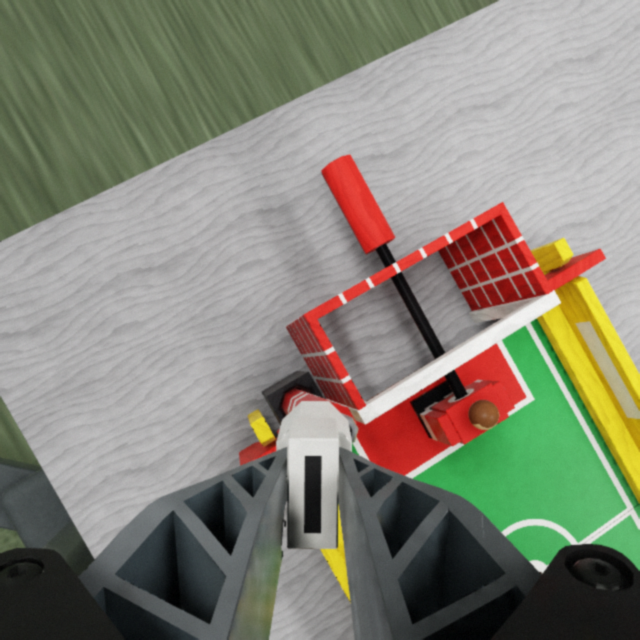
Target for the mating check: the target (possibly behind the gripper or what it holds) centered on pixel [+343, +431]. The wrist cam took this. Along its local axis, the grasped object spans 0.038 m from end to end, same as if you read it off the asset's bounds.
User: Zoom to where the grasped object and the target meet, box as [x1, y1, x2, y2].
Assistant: [230, 360, 380, 510]
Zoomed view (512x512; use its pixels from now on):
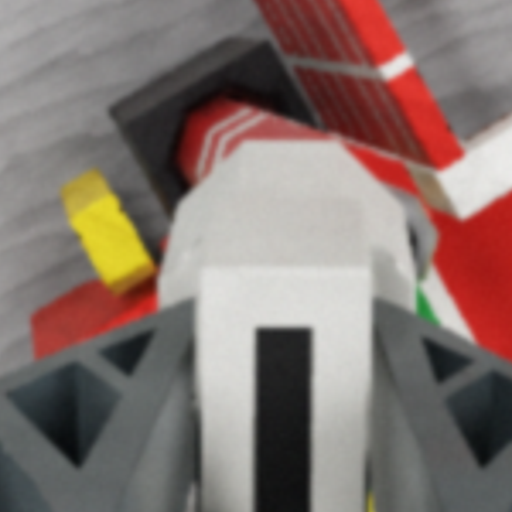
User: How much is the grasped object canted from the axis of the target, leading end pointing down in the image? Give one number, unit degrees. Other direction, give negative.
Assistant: -9.2
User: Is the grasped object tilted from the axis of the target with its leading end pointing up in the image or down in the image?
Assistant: up
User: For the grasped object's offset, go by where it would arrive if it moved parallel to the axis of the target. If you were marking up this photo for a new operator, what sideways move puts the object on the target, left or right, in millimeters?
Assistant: Right, 7.5 mm
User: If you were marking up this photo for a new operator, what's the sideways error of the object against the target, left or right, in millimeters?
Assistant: Left, 7.5 mm
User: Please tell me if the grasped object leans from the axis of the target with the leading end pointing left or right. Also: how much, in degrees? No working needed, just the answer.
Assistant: right, 9.1°
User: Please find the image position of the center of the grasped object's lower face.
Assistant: (290, 249)
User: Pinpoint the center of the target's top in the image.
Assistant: (388, 245)
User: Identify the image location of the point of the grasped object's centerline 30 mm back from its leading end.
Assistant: (284, 403)
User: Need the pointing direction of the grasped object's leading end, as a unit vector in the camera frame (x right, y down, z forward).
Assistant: [0.00, -0.08, 1.00]
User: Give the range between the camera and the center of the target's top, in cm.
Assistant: 14.0 cm
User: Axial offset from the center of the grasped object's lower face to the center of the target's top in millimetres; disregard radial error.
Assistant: Hard to tell when looking along the axis: roughly 0 to 12 mm. A side view would help.
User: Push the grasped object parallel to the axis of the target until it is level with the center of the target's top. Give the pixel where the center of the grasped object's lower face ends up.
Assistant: (286, 246)
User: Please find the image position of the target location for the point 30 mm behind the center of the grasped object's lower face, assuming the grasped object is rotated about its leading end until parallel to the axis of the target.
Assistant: (370, 315)
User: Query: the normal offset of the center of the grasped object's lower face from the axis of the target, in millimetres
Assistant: 7.5 mm
